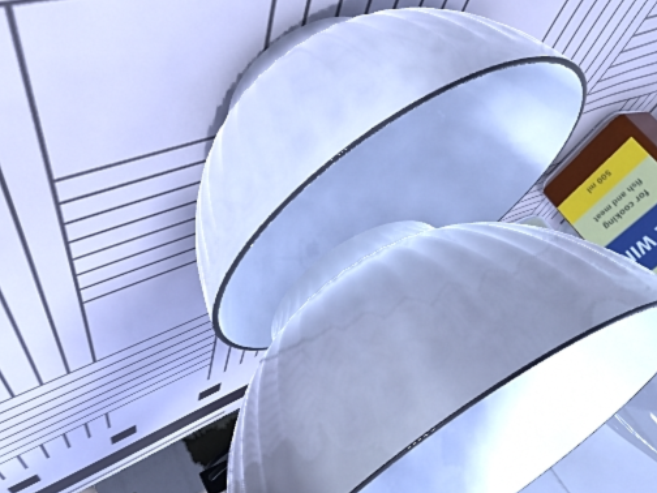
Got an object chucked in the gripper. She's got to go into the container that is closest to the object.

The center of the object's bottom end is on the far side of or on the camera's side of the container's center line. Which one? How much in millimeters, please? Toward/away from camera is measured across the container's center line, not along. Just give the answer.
far side, 3.5 mm
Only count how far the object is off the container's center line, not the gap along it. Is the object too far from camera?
Yes
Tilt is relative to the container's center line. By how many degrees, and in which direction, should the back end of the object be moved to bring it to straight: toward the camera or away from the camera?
12°, away from the camera
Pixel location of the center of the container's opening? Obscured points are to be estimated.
[409, 228]
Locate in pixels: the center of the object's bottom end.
[361, 294]
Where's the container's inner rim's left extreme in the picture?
[240, 346]
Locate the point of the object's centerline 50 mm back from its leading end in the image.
[471, 455]
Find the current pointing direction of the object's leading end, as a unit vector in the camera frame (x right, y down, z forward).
[-0.49, -0.67, 0.56]
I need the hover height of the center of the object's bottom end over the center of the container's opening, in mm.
6.6 mm
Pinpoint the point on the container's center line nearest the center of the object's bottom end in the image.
[423, 247]
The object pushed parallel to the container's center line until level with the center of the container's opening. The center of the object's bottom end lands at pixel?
[348, 275]
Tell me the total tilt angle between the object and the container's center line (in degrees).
12°
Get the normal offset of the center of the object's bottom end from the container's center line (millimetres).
21.4 mm
